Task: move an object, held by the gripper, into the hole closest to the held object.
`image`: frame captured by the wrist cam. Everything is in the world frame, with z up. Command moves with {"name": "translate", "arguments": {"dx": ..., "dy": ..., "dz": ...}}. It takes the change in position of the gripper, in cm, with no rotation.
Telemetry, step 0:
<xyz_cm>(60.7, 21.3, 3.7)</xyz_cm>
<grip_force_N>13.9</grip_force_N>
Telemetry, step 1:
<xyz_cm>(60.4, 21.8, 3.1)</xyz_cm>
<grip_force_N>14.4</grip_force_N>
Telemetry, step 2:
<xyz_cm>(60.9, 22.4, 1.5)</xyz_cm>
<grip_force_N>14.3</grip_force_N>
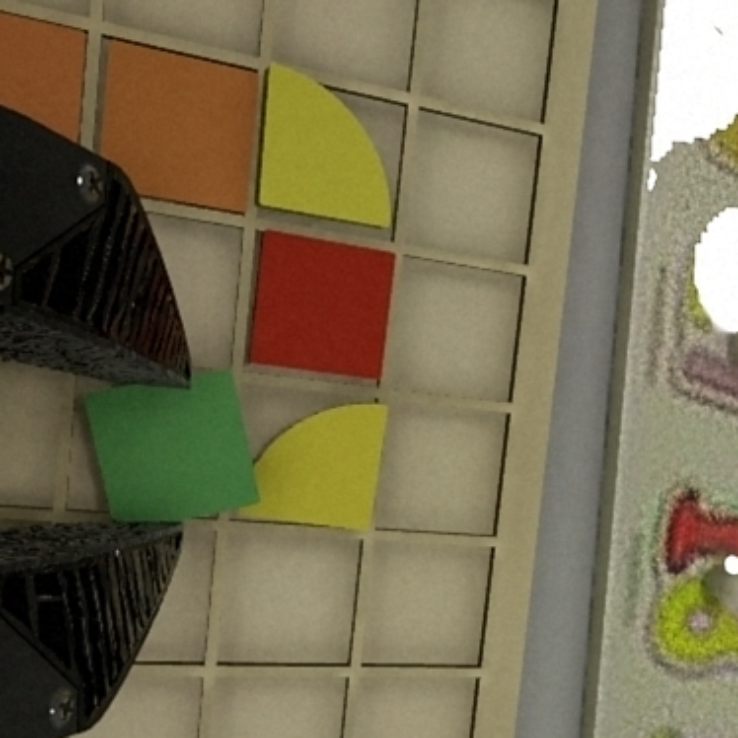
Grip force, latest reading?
14.3 N
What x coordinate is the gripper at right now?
60.9
